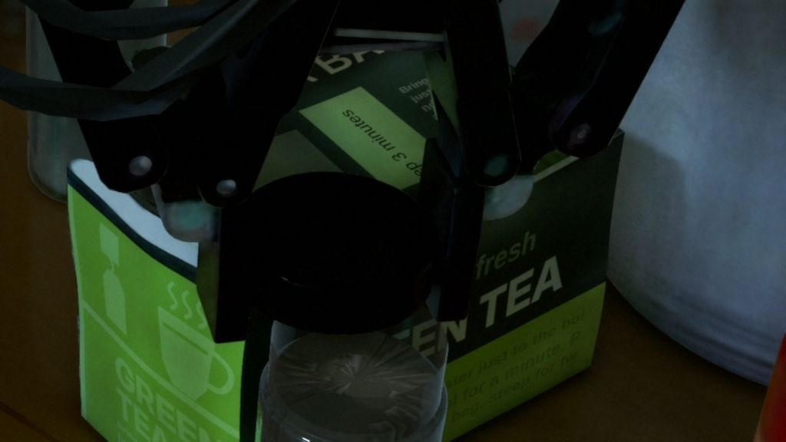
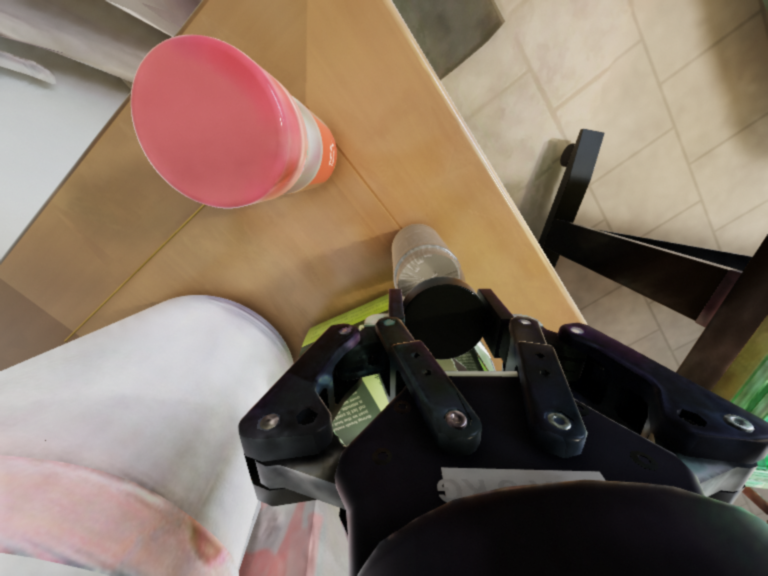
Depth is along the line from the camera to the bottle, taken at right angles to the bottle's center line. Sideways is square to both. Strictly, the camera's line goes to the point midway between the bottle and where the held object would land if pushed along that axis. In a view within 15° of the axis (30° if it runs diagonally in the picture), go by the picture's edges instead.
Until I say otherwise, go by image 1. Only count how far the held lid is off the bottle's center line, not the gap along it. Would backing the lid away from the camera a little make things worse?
Yes
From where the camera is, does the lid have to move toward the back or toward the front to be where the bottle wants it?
front
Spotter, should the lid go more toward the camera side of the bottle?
Yes
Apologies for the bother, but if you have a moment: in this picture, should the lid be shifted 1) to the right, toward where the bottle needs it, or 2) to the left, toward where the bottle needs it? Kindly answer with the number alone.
1
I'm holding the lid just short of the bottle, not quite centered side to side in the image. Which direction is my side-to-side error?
Leftward.
